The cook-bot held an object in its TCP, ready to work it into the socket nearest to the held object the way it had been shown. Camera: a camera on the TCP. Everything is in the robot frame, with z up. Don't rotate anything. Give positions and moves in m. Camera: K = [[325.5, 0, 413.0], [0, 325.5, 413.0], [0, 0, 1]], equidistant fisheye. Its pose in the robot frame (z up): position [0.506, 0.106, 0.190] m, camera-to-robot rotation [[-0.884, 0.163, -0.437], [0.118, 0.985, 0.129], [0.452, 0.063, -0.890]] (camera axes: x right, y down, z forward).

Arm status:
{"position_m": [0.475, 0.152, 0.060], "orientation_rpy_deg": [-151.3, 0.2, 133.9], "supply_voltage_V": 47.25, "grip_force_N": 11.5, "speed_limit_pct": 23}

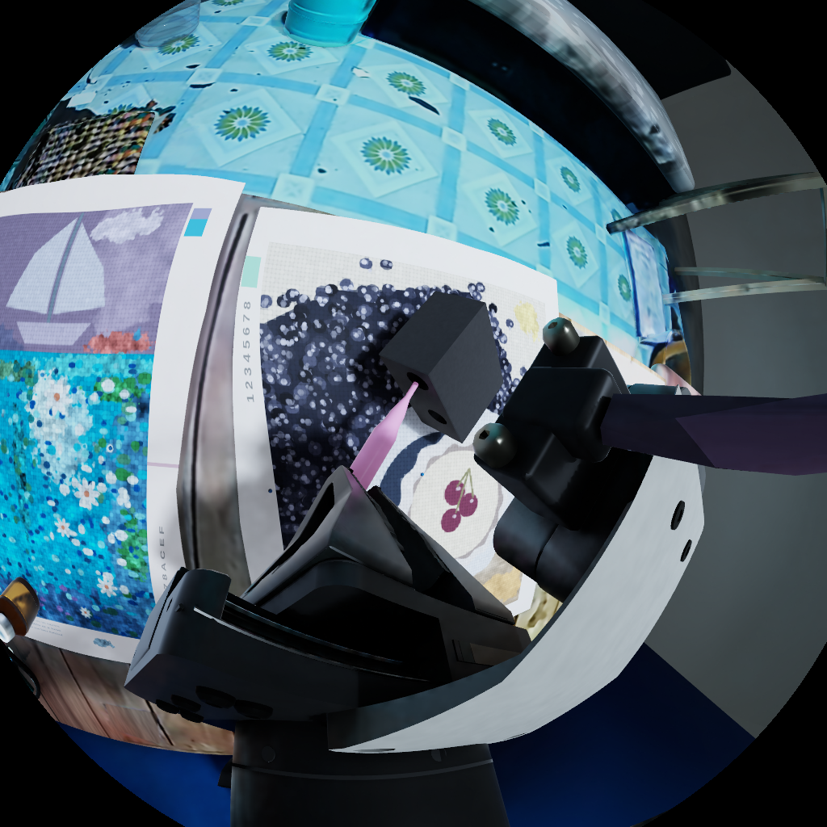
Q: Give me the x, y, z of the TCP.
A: [0.475, 0.152, 0.060]
